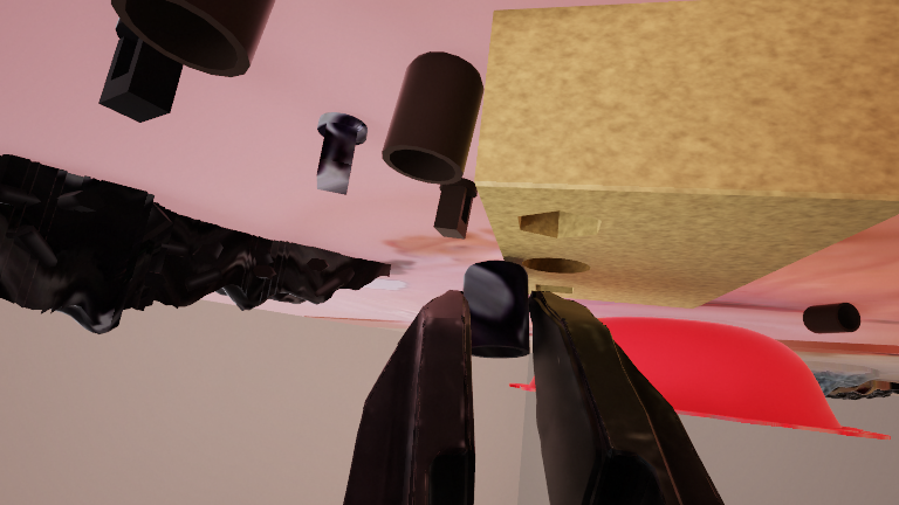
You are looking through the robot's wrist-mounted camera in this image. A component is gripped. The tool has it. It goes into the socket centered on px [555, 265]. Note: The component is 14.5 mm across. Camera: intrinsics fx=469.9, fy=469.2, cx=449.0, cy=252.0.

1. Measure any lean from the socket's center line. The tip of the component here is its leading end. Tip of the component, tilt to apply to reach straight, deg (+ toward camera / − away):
9°
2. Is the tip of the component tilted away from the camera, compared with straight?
Yes
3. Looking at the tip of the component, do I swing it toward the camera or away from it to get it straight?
Toward
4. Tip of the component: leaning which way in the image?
Left
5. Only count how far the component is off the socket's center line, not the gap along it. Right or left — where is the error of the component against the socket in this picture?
Left
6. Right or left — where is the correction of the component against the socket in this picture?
Right
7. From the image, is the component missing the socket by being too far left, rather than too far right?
Yes
